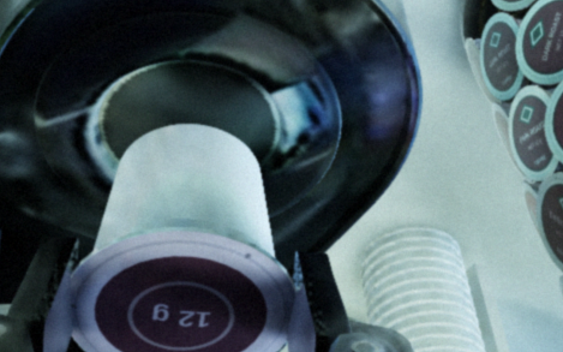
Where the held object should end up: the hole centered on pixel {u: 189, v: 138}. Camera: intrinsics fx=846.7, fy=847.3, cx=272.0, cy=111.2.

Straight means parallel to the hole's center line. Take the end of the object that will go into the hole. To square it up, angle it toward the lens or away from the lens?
Toward the lens
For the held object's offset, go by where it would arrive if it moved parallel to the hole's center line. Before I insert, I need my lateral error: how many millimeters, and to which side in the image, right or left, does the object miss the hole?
1 mm, right
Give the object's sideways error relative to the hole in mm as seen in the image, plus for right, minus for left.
+1 mm
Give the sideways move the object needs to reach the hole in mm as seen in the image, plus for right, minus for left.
-1 mm
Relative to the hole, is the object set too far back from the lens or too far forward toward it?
Too far forward toward the lens, 4 mm.
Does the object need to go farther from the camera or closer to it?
Farther from the camera, by 4 mm.
